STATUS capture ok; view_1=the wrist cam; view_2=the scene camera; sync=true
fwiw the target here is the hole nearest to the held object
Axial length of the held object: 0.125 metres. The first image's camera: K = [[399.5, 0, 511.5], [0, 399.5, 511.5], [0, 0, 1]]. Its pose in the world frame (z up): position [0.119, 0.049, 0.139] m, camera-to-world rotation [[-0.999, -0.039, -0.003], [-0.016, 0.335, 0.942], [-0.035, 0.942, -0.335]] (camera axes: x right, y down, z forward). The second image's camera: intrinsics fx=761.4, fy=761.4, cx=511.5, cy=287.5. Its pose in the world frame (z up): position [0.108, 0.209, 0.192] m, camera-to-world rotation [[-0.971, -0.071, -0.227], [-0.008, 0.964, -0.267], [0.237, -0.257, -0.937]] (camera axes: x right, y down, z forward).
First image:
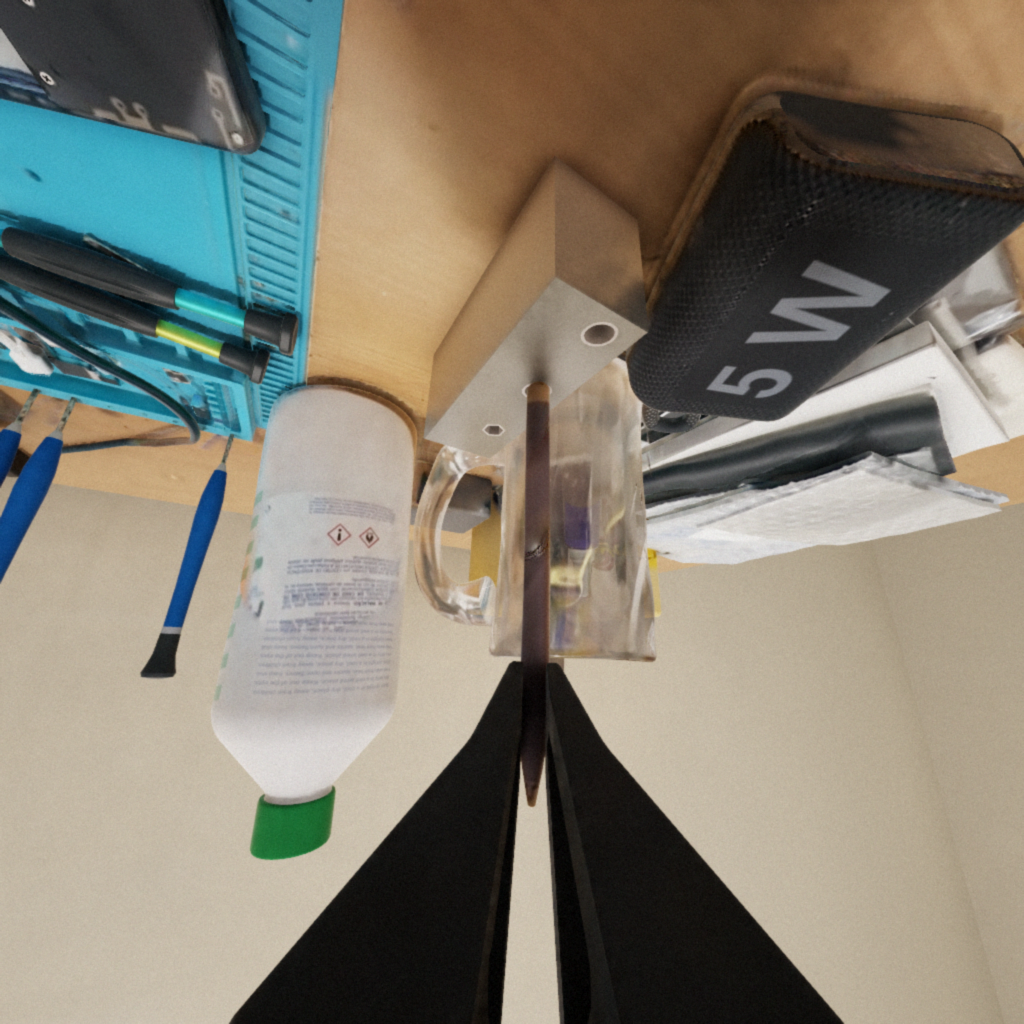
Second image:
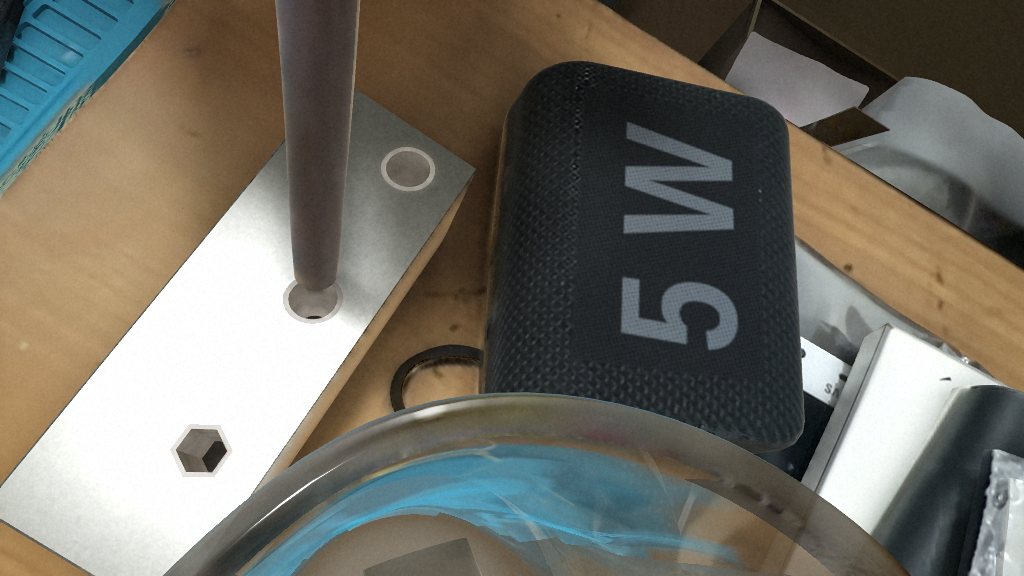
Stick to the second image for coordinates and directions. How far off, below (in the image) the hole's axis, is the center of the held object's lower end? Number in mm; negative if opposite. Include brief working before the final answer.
Leading end at [316, 275], hole at [313, 298]
Gap along the axis ≈ 1.2 mm
Pushed straight in, it lands at [316, 276]
Its miss has a component of 21.9 px toward the top of the picture
Scale that way ≈ 5.09 px/mm
Offset = 21.9 / 5.09 = 4.3 mm
So: -4.3

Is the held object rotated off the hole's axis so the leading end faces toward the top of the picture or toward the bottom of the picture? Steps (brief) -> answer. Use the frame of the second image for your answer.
Leading end at [316, 275]
50 mm back along its center line: [315, 148]
If it were straight, that would be at [314, 167]
The difference has a component of 19.5 px toward the top of the picture
At about 7.19 px/mm, that's 19.5 / 7.19 = 2.7 mm
Its tail end leans asin(2.7 / 50) = 3° that way, so its leading end points toward the bottom of the picture
So: down
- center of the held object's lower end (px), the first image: [538, 386]
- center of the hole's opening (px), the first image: [536, 391]
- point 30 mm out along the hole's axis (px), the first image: [535, 464]
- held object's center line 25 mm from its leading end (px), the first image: [537, 446]
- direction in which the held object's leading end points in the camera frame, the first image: [0.04, -0.92, 0.39]
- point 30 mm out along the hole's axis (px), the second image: [311, 250]
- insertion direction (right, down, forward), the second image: [-0.24, 0.26, 0.94]
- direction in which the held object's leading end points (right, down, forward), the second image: [-0.24, 0.31, 0.92]
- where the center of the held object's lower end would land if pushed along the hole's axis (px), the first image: [538, 383]

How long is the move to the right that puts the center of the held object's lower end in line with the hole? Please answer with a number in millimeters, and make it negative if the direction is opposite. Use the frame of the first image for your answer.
-0.5

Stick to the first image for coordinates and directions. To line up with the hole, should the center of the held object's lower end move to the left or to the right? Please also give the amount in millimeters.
left, 0.5 mm
